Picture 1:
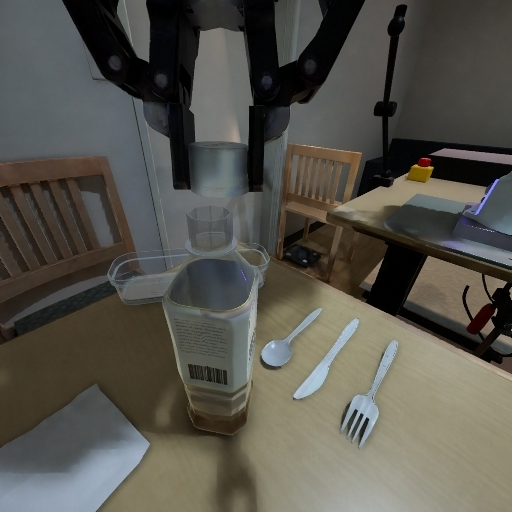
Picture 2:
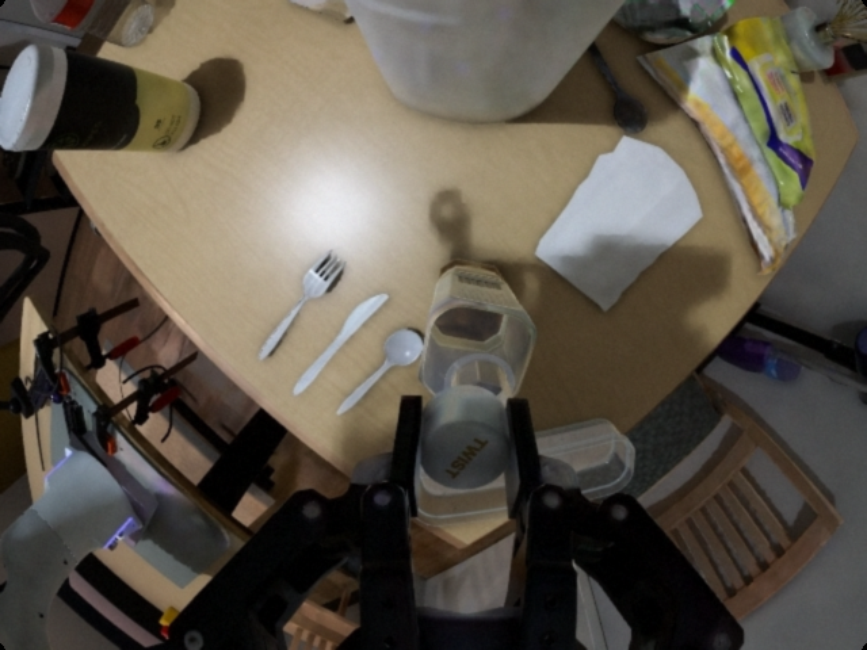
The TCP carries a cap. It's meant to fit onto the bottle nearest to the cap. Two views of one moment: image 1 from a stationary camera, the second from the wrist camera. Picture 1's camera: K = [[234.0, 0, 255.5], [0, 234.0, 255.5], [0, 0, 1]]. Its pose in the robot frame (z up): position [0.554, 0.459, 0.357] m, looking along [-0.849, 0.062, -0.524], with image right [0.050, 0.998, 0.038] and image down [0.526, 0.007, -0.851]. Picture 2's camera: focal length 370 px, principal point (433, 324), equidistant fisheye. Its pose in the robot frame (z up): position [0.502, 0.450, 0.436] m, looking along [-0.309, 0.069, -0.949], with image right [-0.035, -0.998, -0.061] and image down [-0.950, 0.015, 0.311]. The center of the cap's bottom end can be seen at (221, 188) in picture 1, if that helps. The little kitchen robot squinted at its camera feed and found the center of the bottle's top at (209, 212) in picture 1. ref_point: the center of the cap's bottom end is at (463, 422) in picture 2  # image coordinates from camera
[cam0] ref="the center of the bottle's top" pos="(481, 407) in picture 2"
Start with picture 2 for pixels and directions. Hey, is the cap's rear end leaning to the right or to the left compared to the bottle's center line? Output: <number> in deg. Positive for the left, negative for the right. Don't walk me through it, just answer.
0
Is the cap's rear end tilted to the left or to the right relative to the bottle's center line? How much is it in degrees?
0°
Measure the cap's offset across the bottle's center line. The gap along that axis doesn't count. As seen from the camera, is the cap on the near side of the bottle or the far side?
near
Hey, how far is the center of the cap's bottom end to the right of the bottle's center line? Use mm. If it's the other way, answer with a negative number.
-7.3
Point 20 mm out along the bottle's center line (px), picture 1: (207, 177)
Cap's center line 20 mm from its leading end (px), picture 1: (219, 148)
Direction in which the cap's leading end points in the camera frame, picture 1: [-0.04, 0.85, 0.53]
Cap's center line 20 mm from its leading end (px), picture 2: (464, 455)
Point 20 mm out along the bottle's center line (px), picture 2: (484, 436)
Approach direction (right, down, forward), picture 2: [0.06, -0.31, 0.95]
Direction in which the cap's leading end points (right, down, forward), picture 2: [0.06, -0.30, 0.95]
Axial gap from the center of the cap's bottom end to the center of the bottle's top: 15.0 mm
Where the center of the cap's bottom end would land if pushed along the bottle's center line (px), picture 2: (463, 402)
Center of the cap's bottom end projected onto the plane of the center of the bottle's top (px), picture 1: (222, 214)
